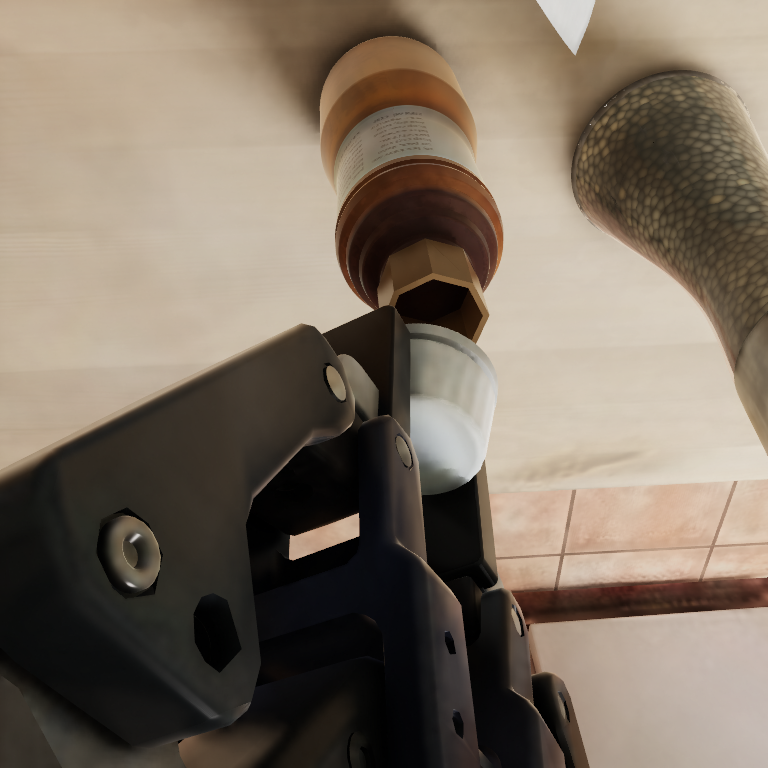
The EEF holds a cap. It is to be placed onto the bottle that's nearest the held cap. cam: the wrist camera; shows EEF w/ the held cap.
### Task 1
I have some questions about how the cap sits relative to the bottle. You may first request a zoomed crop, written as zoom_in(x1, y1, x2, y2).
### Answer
zoom_in(290, 230, 540, 480)
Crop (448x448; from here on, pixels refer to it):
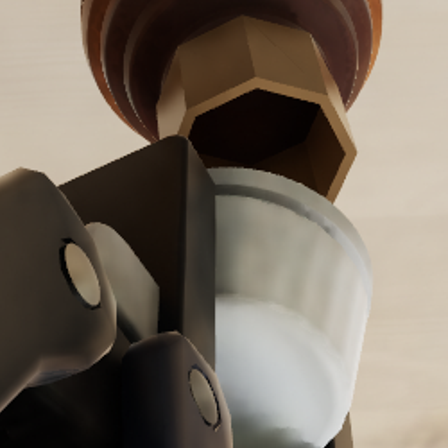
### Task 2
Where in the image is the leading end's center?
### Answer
[240, 271]
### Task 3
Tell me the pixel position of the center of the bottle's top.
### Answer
[260, 162]
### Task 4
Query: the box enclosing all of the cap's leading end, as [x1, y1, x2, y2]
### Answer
[111, 166, 373, 365]
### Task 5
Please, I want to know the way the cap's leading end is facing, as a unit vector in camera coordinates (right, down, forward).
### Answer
[0.17, -0.65, 0.74]
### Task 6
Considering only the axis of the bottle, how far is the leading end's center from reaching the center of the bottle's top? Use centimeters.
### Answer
2.2 cm
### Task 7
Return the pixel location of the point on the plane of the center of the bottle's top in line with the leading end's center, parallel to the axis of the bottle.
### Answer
[222, 164]
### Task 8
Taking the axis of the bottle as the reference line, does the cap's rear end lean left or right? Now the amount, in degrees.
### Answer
left, 14°
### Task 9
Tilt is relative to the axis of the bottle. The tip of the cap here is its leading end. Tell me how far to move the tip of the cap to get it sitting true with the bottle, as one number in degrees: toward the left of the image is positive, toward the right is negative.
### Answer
14°
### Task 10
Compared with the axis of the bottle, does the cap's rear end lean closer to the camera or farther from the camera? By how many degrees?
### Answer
farther, 1°
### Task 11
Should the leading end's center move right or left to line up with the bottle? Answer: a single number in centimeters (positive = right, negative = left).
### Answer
0.5
